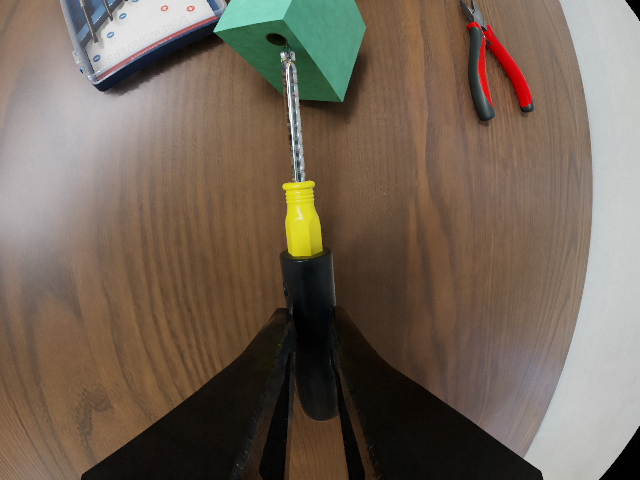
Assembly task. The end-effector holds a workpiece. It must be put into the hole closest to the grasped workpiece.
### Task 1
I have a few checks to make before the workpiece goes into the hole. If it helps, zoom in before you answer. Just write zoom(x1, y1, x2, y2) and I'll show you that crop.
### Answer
zoom(220, 10, 330, 120)
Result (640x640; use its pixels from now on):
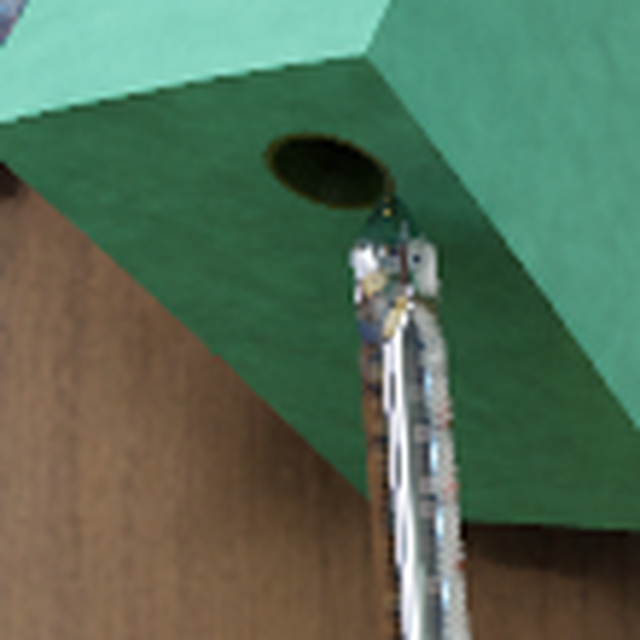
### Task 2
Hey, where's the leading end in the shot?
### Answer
(389, 196)
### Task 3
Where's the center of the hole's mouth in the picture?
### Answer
(329, 172)
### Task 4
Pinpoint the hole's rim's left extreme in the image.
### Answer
(273, 153)
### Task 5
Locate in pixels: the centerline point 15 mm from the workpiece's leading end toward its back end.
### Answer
(408, 432)
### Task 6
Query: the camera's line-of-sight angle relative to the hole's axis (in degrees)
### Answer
57 degrees
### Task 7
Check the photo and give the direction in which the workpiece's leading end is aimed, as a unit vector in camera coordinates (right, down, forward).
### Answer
[-0.09, -0.97, -0.24]
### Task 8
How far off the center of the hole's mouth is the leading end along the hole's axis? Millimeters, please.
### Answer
0.6 mm
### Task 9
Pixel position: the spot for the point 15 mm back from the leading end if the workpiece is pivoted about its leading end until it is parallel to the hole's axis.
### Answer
(303, 407)
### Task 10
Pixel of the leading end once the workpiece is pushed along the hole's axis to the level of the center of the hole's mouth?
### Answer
(393, 189)
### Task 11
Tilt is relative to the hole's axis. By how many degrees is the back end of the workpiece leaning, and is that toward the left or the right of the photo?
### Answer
24°, toward the right.
